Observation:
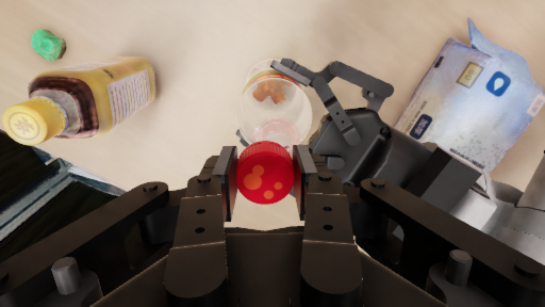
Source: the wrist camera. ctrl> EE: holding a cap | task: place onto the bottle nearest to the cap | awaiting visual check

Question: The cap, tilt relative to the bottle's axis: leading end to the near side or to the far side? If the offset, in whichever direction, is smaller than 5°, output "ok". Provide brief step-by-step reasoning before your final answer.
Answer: Leading end at (265, 166)
10 mm back along its center line: (265, 174)
If it were straight, that would be at (265, 175)
The difference has a component of 0.2 px to the near side
At about 1.8 px/mm, that's 0.2 / 1.8 = 0.1 mm
Its tail end leans asin(0.1 / 10) = 1° that way, so its leading end points to the far side
Answer: ok
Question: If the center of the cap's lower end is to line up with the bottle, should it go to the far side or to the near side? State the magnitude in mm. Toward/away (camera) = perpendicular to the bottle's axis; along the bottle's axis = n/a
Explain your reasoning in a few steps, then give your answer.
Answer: Leading end at (265, 166), bottle at (277, 148)
Gap along the axis ≈ 32.8 mm
Pushed straight on, it lands at (264, 144)
Its miss has a component of 5.6 px to the near side
Scale that way ≈ 1.48 px/mm
Offset = 5.6 / 1.48 = 3.8 mm
Answer: Far side, 3.8 mm
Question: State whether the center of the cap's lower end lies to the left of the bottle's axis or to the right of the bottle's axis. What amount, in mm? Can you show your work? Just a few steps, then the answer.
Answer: Leading end at (265, 166), bottle at (277, 148)
Gap along the axis ≈ 32.8 mm
Pushed straight on, it lands at (264, 144)
Its miss has a component of 12.8 px left
Scale that way ≈ 1.59 px/mm
Offset = 12.8 / 1.59 = 8.1 mm
Answer: Left, 8.1 mm
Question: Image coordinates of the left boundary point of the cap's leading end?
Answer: (237, 169)
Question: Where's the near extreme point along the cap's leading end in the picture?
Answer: (262, 140)
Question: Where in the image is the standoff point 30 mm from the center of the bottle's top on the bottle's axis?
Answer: (280, 169)
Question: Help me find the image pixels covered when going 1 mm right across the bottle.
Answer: 1.6
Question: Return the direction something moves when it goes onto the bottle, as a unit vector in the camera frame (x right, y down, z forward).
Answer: [-0.04, -0.38, 0.92]
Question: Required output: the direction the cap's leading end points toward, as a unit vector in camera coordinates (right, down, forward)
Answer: [-0.04, -0.37, 0.93]
